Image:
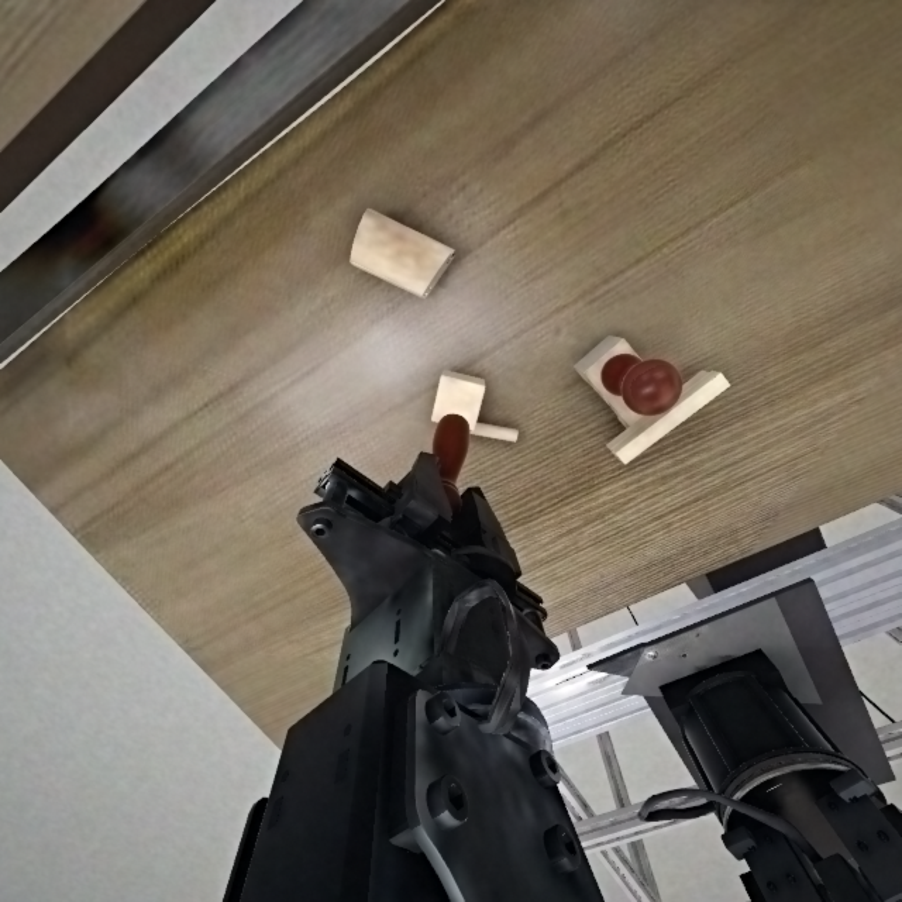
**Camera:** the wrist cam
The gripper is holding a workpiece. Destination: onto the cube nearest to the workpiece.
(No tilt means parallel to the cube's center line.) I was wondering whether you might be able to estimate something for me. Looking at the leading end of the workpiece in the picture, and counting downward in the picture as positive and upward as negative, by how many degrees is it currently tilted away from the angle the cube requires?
-15°

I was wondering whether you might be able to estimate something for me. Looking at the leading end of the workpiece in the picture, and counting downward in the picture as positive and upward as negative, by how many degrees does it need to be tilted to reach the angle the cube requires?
+15°

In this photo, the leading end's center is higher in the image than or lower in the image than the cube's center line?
Lower

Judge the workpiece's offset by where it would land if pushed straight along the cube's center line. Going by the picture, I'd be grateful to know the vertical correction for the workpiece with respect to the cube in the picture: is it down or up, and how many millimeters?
Up, 4.3 mm
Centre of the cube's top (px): (457, 404)
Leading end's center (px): (453, 426)
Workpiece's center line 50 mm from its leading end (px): (443, 483)
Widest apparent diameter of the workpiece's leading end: 32 px
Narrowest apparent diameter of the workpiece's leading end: 27 px
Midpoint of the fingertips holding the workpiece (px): (439, 487)
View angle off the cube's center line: 13°
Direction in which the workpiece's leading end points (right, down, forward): [0.10, -0.56, 0.82]
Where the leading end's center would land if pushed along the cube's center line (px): (456, 410)
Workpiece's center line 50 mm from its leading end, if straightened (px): (448, 457)
